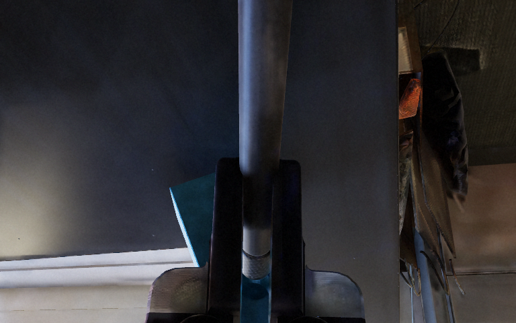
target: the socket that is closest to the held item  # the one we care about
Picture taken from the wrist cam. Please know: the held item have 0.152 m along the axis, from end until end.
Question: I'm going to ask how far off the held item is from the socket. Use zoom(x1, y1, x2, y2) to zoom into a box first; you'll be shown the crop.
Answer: zoom(210, 210, 320, 320)
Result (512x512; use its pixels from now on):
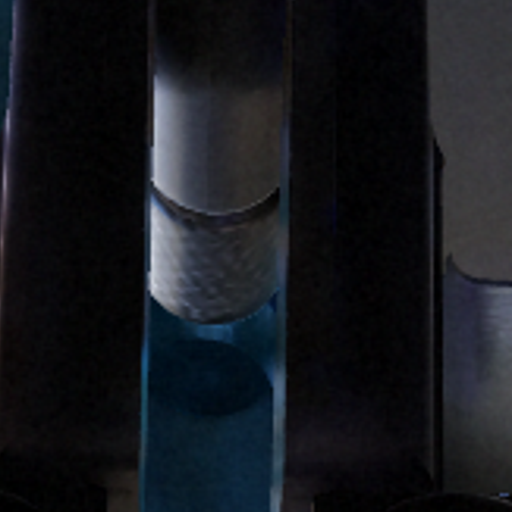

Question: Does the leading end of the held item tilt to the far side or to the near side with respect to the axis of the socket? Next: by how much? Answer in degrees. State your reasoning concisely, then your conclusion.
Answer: Leading end at (210, 269)
30 mm back along its center line: (220, 19)
If it were straight, that would be at (219, 84)
The difference has a component of 66.9 px to the far side
At about 16.46 px/mm, that's 66.9 / 16.46 = 4.1 mm
Its back end leans asin(4.1 / 30) = 8° that way, so its leading end points to the near side
Answer: 8 deg to the near side

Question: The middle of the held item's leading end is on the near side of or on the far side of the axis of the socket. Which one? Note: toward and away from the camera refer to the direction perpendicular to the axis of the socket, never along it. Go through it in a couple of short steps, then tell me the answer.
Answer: Leading end at (210, 269), socket at (206, 343)
Gap along the axis ≈ 5.9 mm
Pushed straight in, it lands at (209, 299)
Its miss has a component of 44.5 px to the far side
Scale that way ≈ 14.48 px/mm
Offset = 44.5 / 14.48 = 3.1 mm
Answer: far side
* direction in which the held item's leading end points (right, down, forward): [-0.02, 0.62, 0.79]
